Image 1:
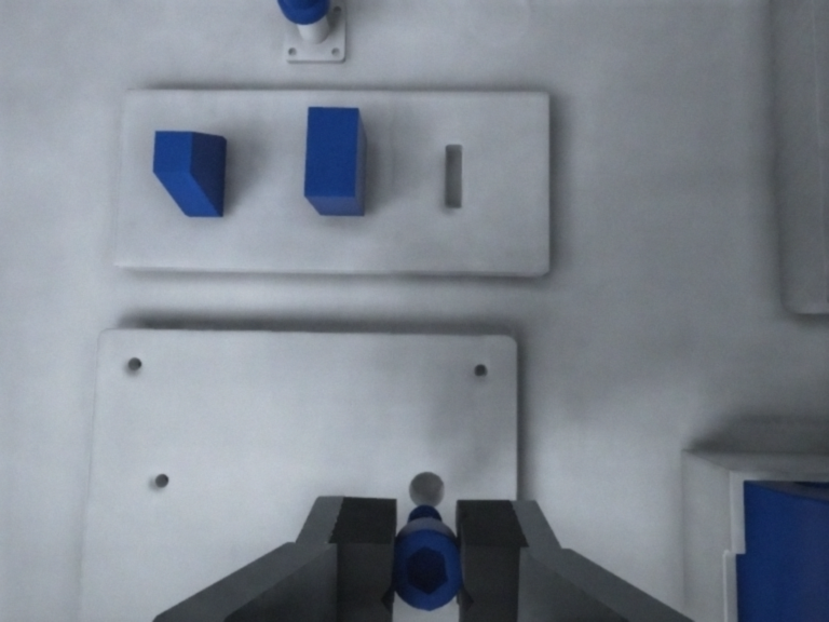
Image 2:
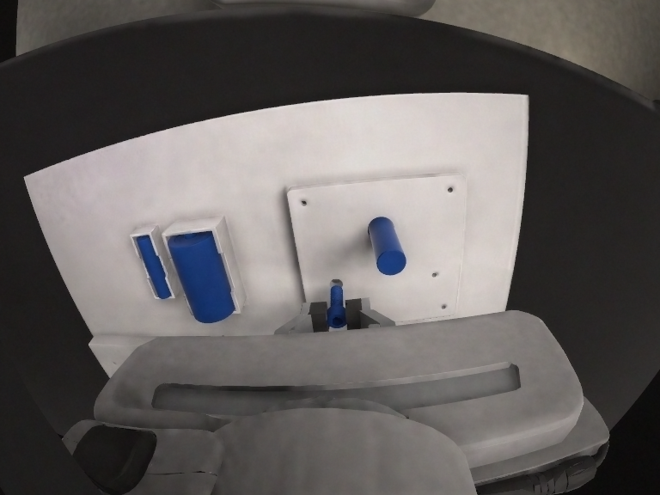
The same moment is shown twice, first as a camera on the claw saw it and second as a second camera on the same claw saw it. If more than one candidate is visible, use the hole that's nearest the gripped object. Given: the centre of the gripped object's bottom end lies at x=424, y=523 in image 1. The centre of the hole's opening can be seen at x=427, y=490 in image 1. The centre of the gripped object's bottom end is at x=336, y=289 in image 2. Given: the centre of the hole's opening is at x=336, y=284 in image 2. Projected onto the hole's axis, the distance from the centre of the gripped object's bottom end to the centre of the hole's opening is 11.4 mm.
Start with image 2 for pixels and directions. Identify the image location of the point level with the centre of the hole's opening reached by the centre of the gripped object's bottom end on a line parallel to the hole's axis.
x=336, y=280
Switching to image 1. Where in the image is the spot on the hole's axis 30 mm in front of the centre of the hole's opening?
x=428, y=544
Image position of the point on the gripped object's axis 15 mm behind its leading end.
x=425, y=544
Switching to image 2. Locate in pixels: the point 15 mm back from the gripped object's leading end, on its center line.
x=336, y=306
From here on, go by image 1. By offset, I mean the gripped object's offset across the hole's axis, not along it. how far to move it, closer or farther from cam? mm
closer, 3.5 mm
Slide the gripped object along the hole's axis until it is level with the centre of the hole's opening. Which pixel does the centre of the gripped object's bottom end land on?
x=424, y=504
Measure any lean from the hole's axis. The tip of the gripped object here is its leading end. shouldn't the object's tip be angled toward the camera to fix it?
yes
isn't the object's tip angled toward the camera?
no
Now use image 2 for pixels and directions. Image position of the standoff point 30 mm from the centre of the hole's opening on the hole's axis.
x=336, y=312
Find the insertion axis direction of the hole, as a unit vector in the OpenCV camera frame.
[0.01, -0.46, 0.89]
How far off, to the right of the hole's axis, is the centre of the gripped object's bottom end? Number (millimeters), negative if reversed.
0.2
